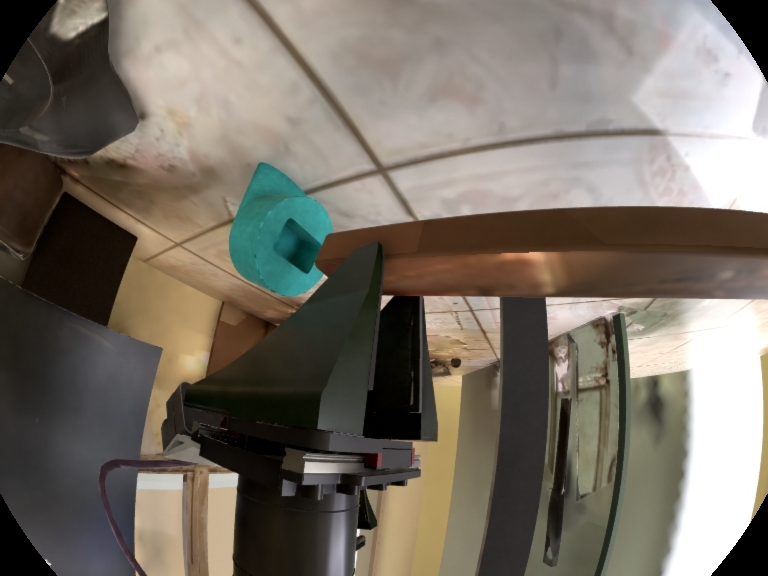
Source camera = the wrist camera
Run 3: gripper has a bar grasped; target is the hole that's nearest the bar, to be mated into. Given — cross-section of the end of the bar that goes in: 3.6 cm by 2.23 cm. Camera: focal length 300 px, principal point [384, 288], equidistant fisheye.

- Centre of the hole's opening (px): [298, 247]
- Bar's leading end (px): [340, 265]
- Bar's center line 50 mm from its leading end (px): [418, 261]
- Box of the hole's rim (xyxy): [270, 215, 323, 275]
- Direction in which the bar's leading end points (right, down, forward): [-0.83, -0.01, 0.56]
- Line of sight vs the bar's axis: 48°
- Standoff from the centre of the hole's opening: 33.0 mm
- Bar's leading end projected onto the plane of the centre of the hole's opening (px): [303, 255]
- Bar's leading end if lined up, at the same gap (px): [336, 256]
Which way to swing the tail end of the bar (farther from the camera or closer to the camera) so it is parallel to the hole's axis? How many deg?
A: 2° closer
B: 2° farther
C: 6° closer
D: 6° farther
B
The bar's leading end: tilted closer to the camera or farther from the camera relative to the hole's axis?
Farther
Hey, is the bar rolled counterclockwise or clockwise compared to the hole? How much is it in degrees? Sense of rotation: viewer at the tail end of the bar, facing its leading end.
Clockwise, 4°
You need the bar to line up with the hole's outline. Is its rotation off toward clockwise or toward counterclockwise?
It's off toward clockwise.
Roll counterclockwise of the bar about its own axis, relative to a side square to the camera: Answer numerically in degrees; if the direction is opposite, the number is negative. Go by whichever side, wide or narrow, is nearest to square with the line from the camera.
-34
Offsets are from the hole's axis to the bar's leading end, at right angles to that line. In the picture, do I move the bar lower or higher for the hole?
Move it higher in the picture.
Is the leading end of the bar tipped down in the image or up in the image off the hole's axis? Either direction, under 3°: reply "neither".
Down
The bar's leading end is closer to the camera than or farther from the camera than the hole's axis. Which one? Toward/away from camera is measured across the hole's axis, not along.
Farther
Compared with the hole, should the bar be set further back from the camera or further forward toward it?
Further forward
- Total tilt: 13°
